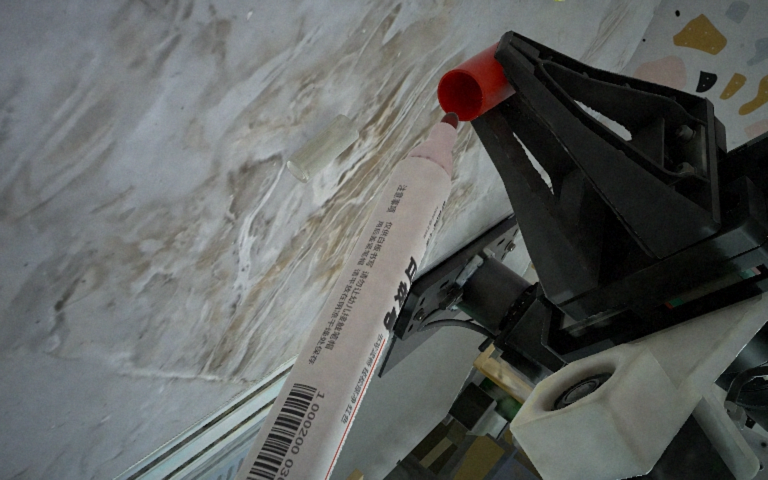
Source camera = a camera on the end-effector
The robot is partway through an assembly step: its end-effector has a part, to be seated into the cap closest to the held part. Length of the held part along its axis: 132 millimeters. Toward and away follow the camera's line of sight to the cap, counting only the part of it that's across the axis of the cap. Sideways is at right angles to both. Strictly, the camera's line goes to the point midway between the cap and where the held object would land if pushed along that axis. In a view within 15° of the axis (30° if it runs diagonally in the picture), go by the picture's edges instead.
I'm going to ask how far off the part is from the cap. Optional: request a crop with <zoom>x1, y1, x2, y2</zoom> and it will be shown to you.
<zoom>370, 40, 520, 190</zoom>
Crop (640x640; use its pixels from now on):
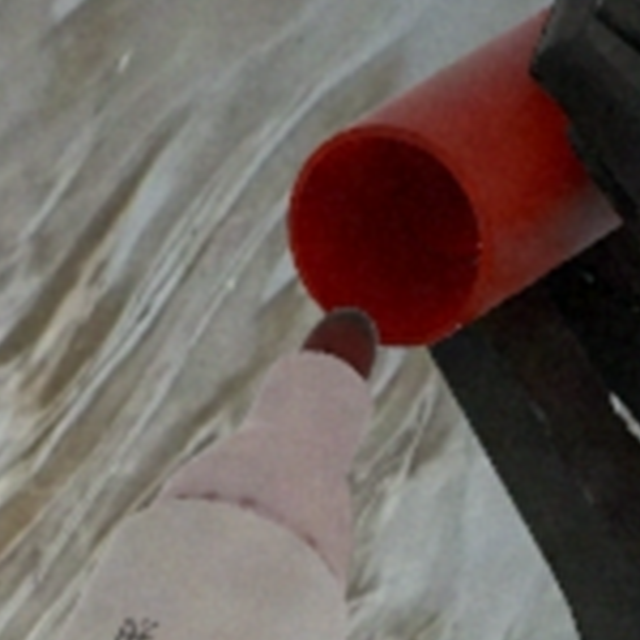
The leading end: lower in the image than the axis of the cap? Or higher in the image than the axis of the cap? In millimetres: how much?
3.2 mm lower
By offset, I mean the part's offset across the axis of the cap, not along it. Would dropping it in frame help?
No
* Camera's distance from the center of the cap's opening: 19.7 cm
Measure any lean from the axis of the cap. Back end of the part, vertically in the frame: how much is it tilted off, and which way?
21°, down
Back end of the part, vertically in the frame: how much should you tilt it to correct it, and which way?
21°, up
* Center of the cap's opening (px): (386, 238)
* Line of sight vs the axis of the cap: 32°
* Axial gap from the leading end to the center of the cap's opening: 9.5 mm
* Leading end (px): (356, 317)
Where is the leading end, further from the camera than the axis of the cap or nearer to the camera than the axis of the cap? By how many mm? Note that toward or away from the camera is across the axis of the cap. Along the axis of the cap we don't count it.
0.8 mm nearer
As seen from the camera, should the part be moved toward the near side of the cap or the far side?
far
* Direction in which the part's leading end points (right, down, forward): [0.35, -0.74, 0.57]
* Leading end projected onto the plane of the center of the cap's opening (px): (420, 273)
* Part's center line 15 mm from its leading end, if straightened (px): (244, 393)
